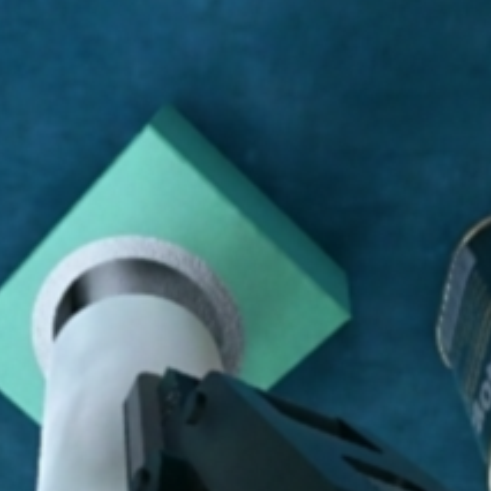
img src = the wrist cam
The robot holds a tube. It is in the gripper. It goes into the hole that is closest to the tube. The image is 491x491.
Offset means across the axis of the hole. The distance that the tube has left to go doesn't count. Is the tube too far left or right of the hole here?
right
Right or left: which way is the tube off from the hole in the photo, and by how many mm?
Right, 3.0 mm
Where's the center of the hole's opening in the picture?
(136, 340)
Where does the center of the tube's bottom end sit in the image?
(134, 374)
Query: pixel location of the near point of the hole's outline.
(167, 263)
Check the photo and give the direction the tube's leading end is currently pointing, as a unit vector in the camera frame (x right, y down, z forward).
[-0.02, -0.45, 0.89]
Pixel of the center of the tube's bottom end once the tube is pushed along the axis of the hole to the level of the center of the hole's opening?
(144, 349)
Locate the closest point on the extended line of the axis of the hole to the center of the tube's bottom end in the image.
(126, 364)
